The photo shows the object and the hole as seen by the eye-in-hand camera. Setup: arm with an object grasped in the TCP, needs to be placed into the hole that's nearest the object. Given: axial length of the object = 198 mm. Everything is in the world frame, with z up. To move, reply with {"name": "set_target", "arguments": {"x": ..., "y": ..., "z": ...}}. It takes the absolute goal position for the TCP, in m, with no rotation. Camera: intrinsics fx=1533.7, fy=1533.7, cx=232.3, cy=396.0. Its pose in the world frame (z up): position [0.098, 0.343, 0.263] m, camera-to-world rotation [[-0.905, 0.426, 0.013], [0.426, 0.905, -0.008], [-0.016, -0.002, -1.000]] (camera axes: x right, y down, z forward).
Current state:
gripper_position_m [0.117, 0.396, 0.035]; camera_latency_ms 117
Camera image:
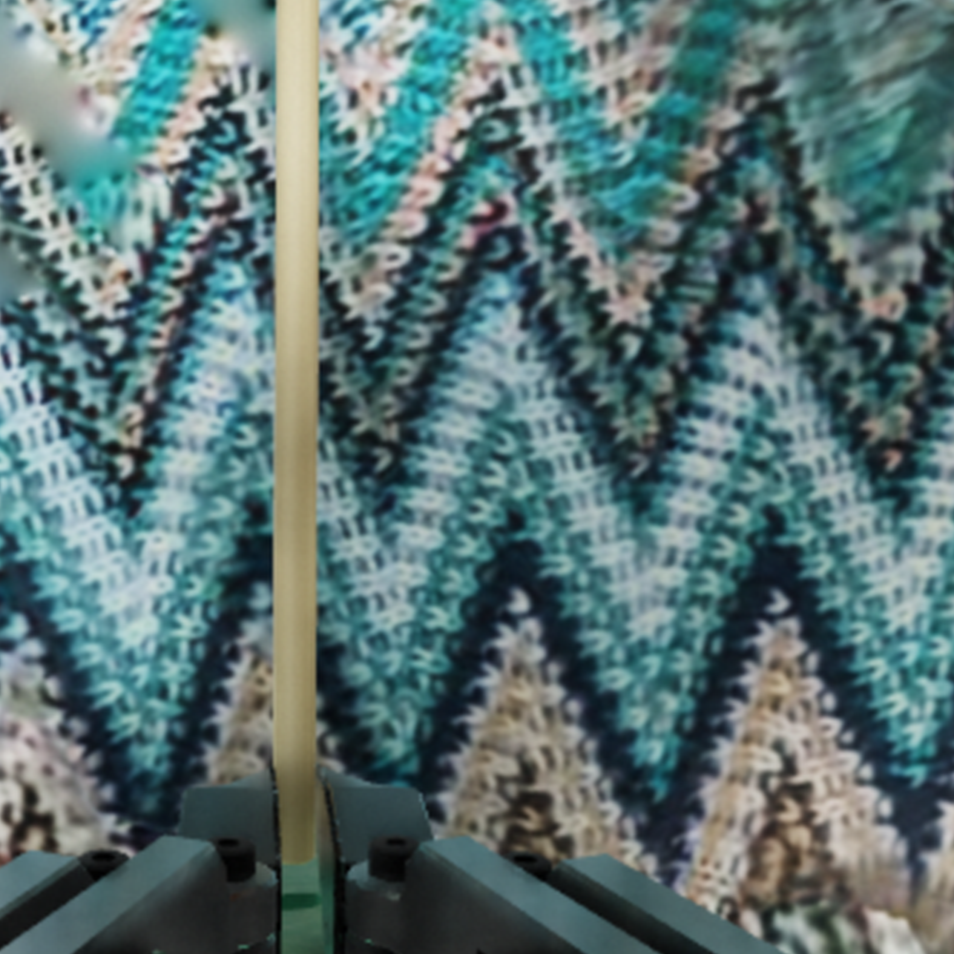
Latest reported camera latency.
117 ms
